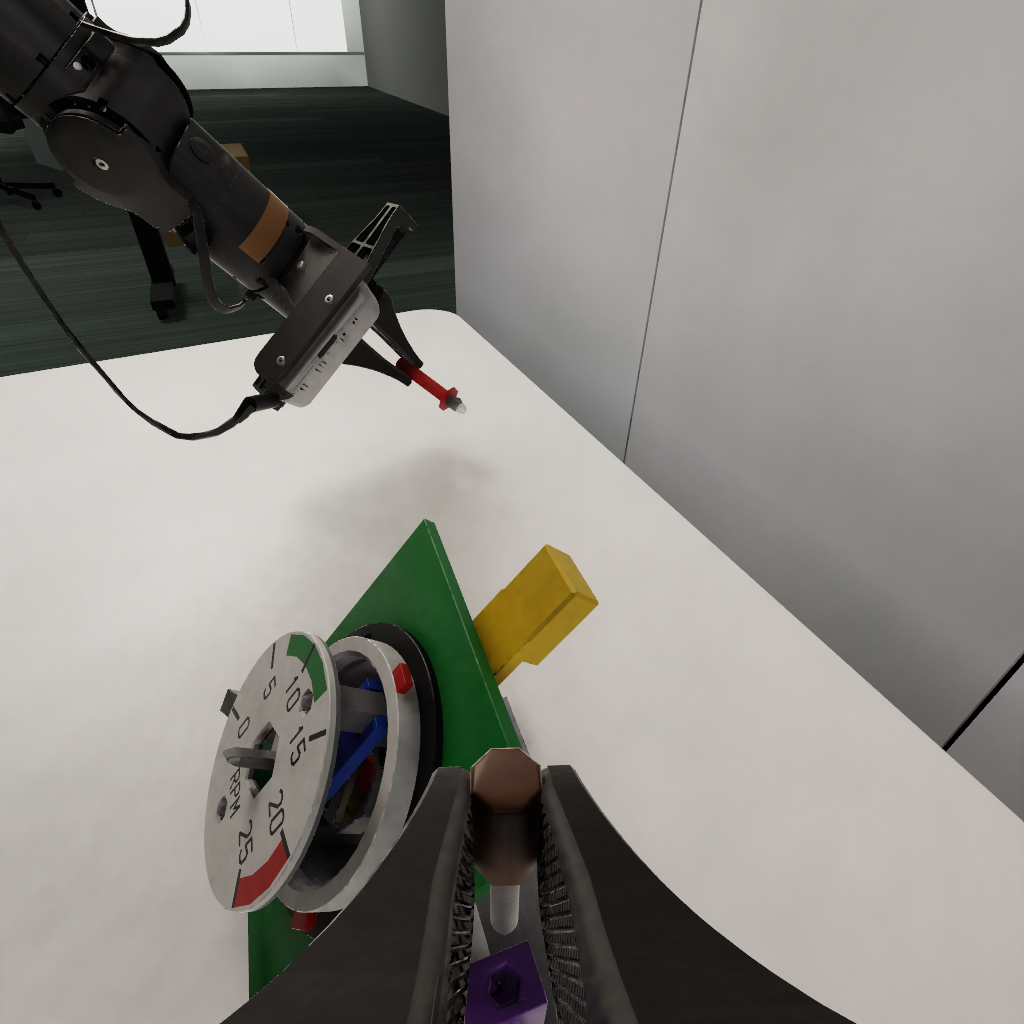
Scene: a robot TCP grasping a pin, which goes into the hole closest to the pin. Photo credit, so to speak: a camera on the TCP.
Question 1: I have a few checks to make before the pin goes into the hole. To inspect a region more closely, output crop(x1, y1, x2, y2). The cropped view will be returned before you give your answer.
crop(350, 794, 580, 1024)
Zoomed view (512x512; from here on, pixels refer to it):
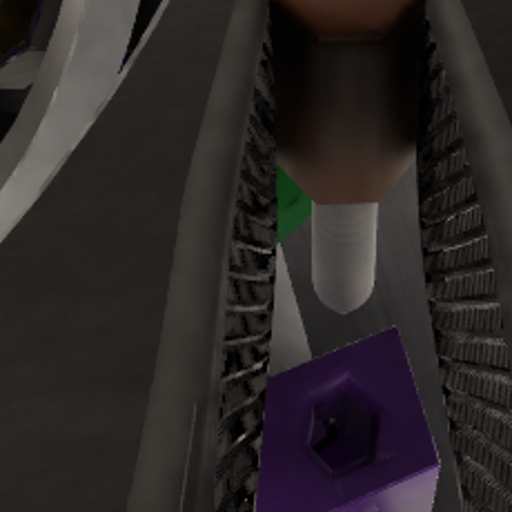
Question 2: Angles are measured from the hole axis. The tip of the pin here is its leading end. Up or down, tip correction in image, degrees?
Up 4°
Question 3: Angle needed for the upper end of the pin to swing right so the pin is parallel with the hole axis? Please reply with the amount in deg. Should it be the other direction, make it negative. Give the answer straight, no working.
0
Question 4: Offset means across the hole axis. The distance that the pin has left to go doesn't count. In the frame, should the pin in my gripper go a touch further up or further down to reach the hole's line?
down
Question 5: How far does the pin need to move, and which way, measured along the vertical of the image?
2.8 mm toward the bottom
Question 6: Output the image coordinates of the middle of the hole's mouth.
(339, 425)
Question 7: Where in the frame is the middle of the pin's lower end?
(343, 302)
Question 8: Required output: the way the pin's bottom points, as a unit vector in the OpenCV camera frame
[-0.01, 0.82, 0.58]
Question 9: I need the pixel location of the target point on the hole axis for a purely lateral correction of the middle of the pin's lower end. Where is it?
(340, 336)
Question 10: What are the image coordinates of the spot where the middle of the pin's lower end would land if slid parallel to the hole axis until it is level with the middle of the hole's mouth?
(341, 394)
